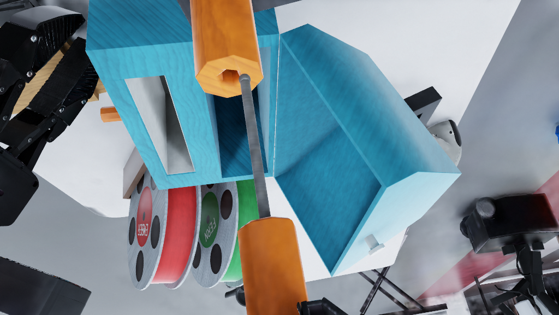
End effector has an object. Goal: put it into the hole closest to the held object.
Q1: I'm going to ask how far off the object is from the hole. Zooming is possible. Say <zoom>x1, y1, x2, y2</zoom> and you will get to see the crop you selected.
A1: <zoom>140, 0, 340, 200</zoom>
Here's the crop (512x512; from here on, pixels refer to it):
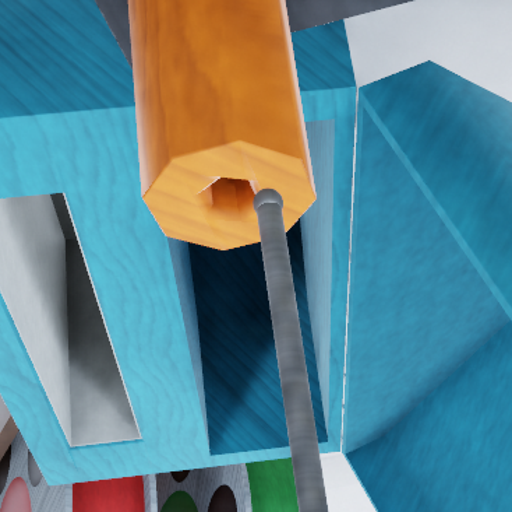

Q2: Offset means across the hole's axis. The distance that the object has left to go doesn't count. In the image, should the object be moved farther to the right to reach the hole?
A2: No

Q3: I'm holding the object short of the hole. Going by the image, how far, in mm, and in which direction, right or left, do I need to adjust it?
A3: 5 mm, left

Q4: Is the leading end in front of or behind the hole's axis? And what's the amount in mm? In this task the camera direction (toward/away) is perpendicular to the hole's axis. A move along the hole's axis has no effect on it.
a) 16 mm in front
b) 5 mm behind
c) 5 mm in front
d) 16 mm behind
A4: a

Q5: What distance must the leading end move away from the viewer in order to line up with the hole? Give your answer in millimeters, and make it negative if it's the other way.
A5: 16
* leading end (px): (266, 191)
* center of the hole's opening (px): (231, 200)
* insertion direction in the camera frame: [-0.14, -0.88, 0.45]
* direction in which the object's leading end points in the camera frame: [-0.15, -0.88, 0.45]
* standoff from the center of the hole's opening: 12 mm
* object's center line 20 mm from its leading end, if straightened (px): (285, 335)
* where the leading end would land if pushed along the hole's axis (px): (256, 114)
